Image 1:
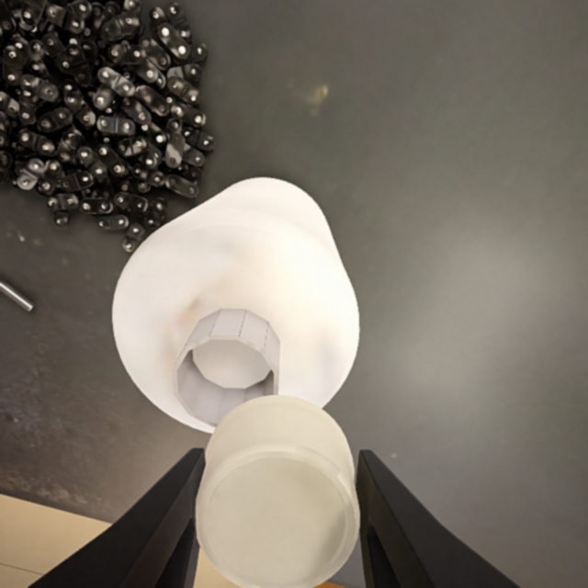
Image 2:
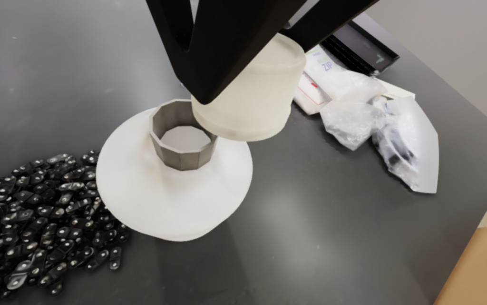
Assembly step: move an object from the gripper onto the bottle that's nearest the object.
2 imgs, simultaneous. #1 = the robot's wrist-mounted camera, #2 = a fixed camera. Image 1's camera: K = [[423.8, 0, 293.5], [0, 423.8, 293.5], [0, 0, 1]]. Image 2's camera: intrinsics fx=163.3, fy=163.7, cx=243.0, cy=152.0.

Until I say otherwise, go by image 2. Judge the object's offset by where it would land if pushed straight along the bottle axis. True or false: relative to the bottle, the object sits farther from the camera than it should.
True
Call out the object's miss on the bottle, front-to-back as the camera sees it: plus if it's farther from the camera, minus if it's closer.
+2 mm
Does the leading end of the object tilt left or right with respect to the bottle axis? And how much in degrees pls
Right, 8.8 deg
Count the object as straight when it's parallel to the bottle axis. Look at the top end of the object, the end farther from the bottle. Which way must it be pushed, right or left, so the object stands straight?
Right
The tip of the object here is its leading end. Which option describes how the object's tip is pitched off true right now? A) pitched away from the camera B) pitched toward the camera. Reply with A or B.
B
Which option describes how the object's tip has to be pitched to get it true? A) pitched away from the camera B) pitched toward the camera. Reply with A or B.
A
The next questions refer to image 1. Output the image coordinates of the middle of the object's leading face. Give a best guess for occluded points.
[279, 463]
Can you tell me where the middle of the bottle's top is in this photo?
[225, 383]
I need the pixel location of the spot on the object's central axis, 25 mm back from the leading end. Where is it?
[276, 523]
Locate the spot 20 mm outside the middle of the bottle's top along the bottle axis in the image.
[214, 424]
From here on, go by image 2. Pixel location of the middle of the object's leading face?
[241, 109]
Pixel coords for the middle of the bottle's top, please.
[186, 123]
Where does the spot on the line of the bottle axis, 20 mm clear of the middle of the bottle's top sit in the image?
[186, 90]
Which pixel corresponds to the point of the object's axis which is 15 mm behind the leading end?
[246, 75]
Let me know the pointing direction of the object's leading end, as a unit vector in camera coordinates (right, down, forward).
[-0.14, 0.61, 0.78]
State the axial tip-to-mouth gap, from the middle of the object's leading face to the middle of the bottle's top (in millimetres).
16 mm
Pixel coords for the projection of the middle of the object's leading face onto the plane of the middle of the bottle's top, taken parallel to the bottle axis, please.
[232, 130]
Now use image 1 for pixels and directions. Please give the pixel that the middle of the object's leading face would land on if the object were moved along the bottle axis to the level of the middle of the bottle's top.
[280, 427]
